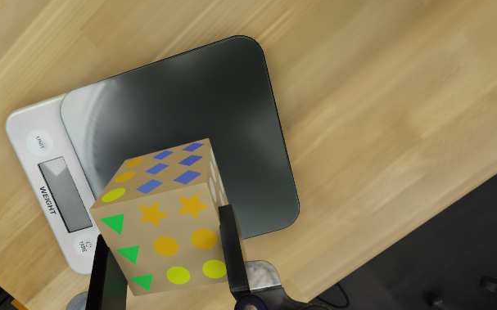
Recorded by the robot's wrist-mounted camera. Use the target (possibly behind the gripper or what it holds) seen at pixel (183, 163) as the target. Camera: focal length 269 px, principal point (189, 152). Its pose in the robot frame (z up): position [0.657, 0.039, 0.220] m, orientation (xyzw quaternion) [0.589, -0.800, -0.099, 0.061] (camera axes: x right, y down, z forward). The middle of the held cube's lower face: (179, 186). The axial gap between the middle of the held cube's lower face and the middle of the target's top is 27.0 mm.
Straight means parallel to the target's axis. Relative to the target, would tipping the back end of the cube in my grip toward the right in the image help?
Yes
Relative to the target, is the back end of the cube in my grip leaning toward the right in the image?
No
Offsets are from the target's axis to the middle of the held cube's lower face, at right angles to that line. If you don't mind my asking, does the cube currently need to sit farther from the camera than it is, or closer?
closer
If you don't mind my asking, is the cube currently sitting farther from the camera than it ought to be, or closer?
farther
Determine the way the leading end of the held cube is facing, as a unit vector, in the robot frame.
[0.14, -0.11, -0.98]
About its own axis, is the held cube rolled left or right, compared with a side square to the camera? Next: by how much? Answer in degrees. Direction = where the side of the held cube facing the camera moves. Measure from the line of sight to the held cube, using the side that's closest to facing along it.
Left, 29.5°
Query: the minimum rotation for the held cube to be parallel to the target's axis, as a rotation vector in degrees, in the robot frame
[6, 8, 0]
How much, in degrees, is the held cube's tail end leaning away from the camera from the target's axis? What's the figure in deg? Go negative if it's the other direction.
9.8
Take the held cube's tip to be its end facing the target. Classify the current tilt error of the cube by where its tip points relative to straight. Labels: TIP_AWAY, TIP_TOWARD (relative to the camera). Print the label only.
TIP_TOWARD
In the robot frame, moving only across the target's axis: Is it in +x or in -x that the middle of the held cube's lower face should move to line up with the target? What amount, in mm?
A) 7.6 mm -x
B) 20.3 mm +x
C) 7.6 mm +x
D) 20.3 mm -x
C
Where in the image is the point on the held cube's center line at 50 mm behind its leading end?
(167, 238)
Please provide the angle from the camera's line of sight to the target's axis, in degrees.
15.7°
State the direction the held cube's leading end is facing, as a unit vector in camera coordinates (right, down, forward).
[0.08, -0.39, 0.92]
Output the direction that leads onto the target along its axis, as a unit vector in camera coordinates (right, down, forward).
[0.02, -0.23, 0.97]
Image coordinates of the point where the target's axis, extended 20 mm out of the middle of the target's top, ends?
(182, 171)
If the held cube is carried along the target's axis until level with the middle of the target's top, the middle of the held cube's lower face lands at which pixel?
(181, 174)
